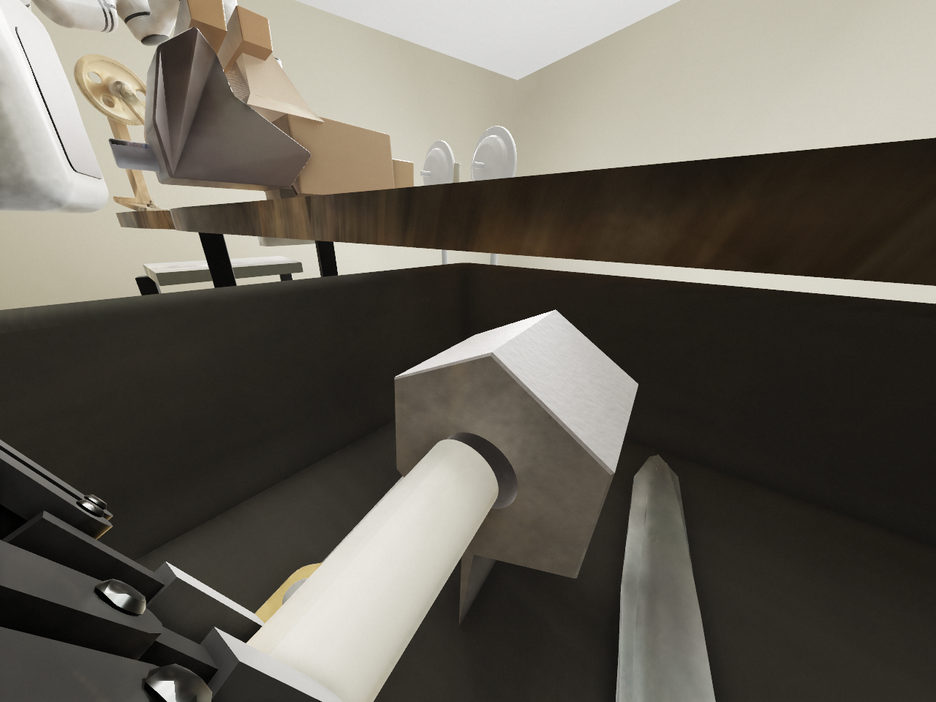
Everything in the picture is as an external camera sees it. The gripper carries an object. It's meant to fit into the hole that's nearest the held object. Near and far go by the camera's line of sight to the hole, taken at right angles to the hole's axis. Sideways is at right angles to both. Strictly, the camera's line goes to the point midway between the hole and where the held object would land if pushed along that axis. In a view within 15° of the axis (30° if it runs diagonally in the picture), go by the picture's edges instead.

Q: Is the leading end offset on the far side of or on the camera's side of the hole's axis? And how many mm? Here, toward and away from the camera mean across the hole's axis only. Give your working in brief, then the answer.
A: Leading end at (464, 472), hole at (476, 471)
Gap along the axis ≈ 4.0 mm
Pushed straight in, it lands at (473, 462)
Its miss has a component of 3.9 px towards the camera
Scale that way ≈ 2.73 px/mm
Offset = 3.9 / 2.73 = 1.4 mm
=> 1.4 mm to the camera's side

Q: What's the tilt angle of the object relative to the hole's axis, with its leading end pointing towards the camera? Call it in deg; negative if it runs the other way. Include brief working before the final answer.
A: If it were straight, the object would be seen about 52° from end-on
It's seen about 55° from end-on
Its rear end leans 55 - 52 = 3° away from the camera, so its leading end points towards the camera
=> 3

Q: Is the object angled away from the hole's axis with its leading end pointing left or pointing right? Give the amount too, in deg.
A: 3° left
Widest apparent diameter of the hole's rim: 91 px
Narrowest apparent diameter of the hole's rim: 58 px
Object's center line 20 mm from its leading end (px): (405, 546)
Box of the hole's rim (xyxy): [441, 432, 517, 509]
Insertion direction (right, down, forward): [0.54, -0.31, 0.78]
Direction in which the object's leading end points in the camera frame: [0.52, -0.38, 0.77]
